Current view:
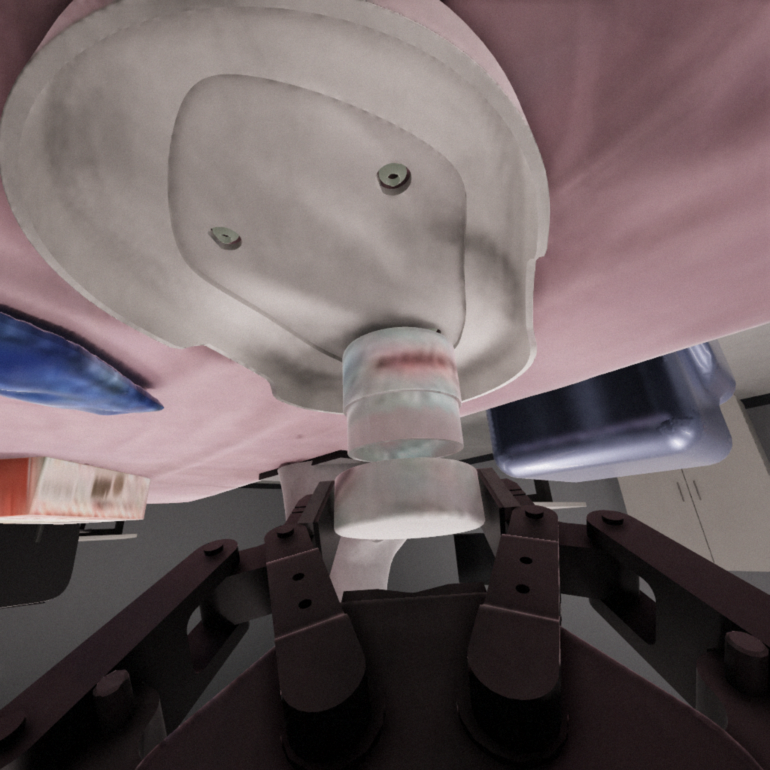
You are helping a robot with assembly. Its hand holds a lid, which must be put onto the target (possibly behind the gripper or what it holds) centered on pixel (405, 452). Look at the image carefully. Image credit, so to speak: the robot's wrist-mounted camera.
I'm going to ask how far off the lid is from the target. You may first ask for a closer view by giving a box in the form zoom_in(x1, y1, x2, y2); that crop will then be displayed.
zoom_in(280, 360, 520, 600)
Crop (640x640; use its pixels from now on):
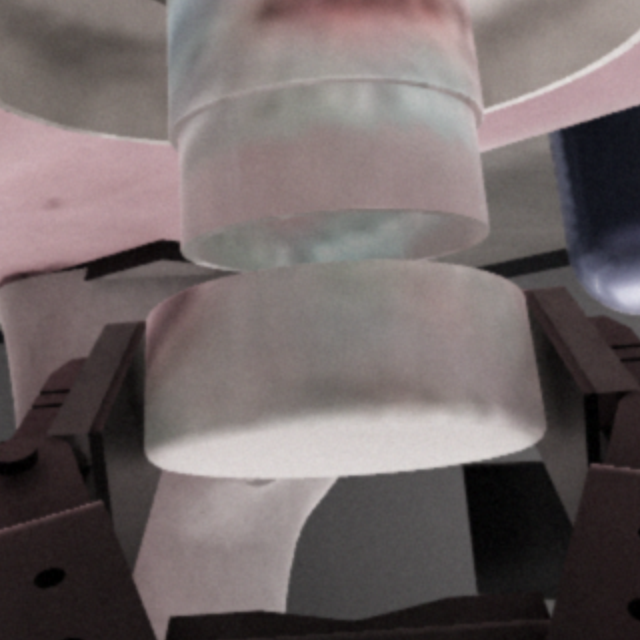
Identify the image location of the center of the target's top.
(334, 246)
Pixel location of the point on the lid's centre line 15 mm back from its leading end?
(342, 423)
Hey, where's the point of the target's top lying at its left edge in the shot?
(180, 257)
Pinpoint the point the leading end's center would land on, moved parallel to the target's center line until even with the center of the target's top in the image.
(329, 252)
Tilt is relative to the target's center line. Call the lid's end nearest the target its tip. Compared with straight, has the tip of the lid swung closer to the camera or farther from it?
farther
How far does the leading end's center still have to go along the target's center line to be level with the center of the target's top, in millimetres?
9.6 mm
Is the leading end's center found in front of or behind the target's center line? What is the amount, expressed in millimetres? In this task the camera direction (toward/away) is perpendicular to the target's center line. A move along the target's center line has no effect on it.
behind, 4.2 mm
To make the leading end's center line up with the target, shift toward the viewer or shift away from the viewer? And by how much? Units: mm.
toward, 4.2 mm
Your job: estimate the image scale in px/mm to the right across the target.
6.8
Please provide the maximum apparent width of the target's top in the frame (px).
306 px
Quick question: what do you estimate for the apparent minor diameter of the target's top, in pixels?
60 px
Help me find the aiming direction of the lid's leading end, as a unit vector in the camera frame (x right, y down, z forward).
[-0.05, -0.88, 0.48]
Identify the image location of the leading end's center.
(334, 317)
